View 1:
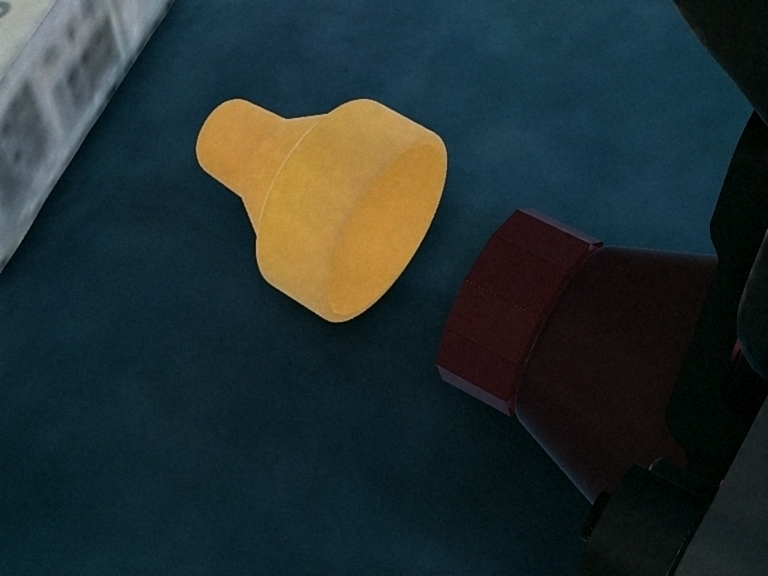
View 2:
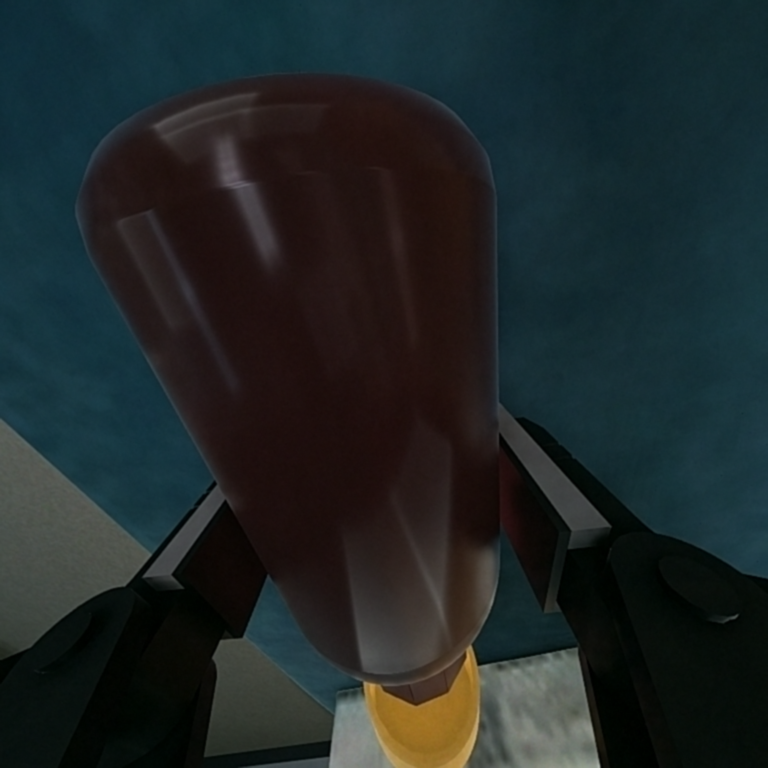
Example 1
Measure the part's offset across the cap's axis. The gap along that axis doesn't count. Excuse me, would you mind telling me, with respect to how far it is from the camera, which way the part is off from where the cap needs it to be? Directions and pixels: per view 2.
Too far from the camera
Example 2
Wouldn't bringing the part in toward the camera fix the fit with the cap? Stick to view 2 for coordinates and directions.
Yes
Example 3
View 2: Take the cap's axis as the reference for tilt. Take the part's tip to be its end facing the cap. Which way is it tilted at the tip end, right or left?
right
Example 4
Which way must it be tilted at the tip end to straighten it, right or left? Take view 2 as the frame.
left
